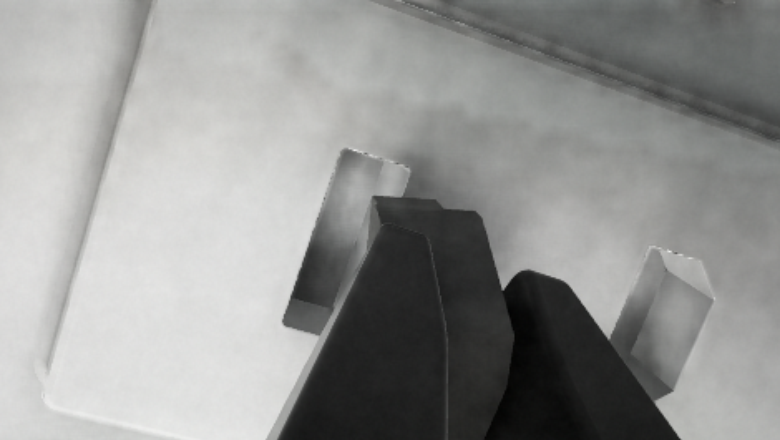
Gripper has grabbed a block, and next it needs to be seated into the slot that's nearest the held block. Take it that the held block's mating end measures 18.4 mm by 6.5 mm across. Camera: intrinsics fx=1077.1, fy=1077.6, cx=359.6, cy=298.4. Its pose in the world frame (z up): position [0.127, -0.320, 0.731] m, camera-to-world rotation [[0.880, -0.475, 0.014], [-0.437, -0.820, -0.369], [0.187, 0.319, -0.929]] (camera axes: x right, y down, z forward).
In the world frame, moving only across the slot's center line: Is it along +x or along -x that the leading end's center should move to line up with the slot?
-x

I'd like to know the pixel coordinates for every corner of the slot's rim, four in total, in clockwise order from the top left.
[342, 146], [412, 168], [348, 343], [280, 325]

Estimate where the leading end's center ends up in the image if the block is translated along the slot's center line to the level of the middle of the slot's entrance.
[388, 277]

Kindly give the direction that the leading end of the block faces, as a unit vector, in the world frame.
[0.04, -0.01, -1.00]

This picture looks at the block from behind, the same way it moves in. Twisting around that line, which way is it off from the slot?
Counterclockwise.

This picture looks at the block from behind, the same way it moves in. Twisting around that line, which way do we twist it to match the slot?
Clockwise.

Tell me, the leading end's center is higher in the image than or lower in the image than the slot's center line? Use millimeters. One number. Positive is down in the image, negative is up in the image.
+3.4

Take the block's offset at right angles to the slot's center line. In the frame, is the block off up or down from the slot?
down

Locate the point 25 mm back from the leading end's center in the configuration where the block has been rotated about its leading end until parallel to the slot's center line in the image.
[462, 382]

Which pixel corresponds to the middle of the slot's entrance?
[345, 247]

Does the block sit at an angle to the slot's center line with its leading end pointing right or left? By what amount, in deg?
Right, 2°

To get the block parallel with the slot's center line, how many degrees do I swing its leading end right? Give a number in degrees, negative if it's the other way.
-2

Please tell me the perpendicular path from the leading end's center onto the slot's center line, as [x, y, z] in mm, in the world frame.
[-2.5, 5.0, 0.0]

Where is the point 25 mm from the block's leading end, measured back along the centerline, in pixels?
[449, 384]

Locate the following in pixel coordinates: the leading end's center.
[394, 286]

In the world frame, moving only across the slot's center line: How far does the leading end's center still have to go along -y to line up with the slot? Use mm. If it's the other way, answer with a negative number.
-5.0

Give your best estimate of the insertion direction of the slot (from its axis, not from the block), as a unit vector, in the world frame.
[0.00, 0.00, -1.00]

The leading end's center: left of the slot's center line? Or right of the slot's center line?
Right

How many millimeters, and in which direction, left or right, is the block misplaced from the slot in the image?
4.5 mm, right

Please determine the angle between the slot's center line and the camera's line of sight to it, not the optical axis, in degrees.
19°

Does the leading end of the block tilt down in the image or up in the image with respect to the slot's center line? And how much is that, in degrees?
0°

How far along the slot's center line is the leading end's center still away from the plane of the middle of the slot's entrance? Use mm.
3.0 mm
